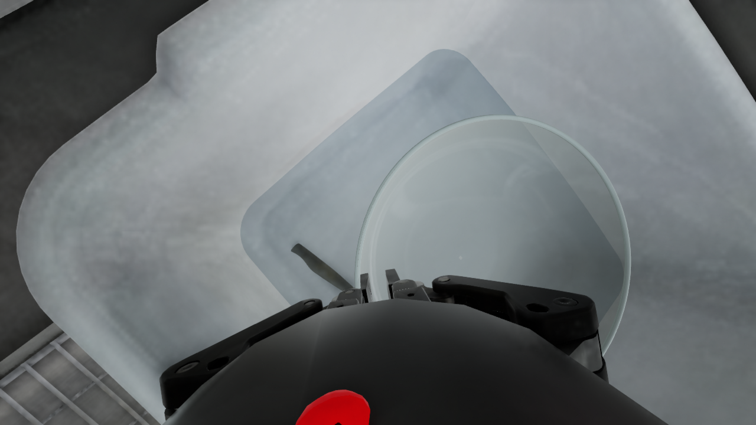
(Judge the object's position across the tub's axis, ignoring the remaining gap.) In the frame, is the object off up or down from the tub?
up
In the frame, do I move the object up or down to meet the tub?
down
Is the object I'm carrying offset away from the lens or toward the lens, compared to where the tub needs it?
It's offset toward the lens.
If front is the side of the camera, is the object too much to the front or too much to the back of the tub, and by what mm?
Too much to the front, 16 mm.
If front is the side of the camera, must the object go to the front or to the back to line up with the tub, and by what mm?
To the back, 16 mm.
